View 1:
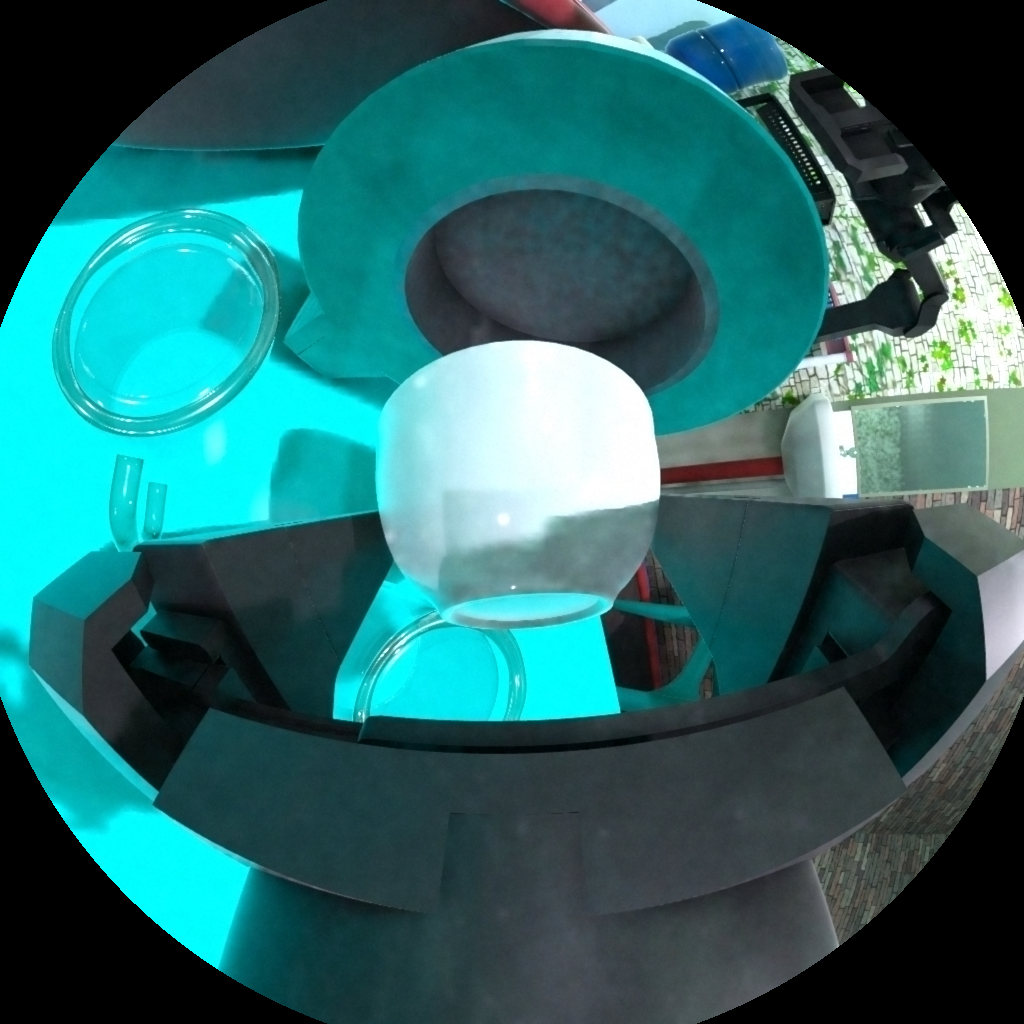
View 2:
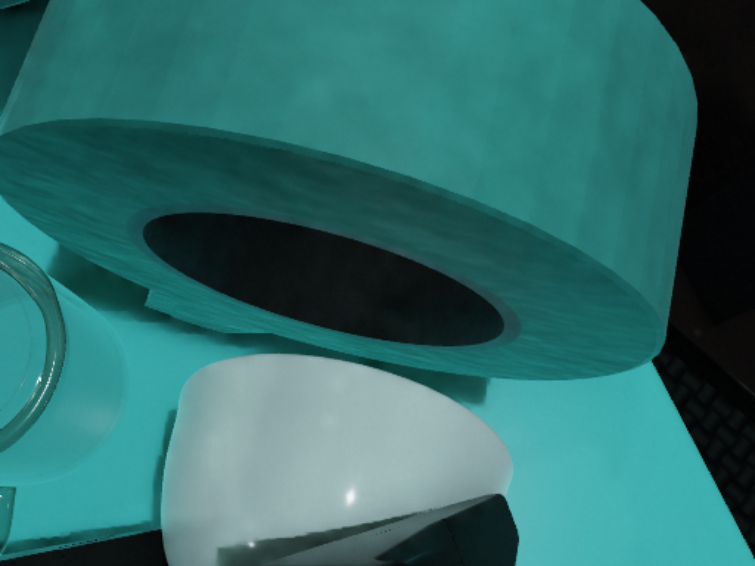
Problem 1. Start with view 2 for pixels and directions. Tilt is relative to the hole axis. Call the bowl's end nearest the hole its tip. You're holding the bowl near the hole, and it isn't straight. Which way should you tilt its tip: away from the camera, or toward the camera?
toward
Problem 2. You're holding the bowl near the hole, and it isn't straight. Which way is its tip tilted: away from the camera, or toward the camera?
away
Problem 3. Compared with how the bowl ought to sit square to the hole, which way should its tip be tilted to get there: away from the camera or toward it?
Toward it
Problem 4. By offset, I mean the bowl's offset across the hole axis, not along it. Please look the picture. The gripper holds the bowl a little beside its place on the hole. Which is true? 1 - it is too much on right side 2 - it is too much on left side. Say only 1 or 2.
1
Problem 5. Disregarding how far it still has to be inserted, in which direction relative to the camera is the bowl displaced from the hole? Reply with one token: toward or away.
away
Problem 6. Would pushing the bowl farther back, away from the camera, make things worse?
Yes
